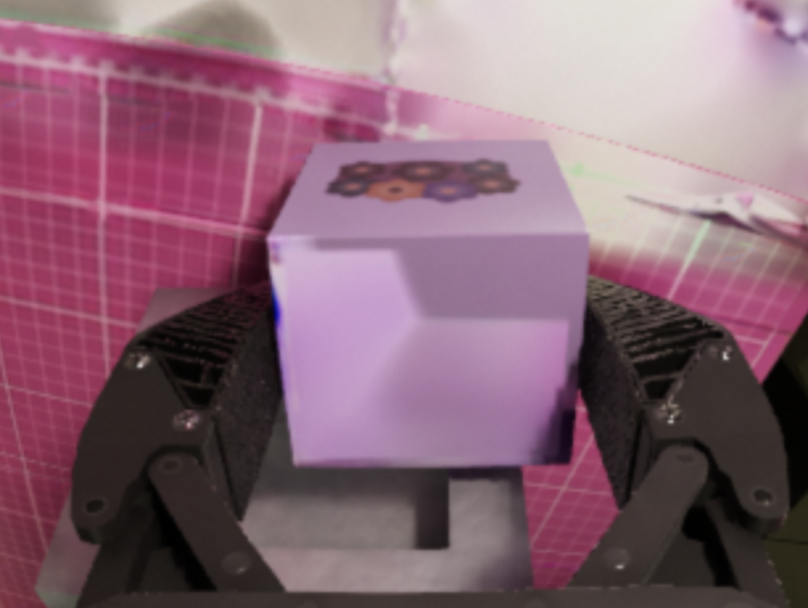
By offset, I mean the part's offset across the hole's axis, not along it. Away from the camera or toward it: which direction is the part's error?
Away from the camera.
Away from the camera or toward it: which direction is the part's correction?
Toward the camera.
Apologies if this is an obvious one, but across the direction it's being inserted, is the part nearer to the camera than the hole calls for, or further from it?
further
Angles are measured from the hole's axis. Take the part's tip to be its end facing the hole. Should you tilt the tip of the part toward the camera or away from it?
away
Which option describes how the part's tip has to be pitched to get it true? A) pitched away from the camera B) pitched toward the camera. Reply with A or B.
A
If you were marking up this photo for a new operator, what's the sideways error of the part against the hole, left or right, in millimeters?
Right, 33 mm
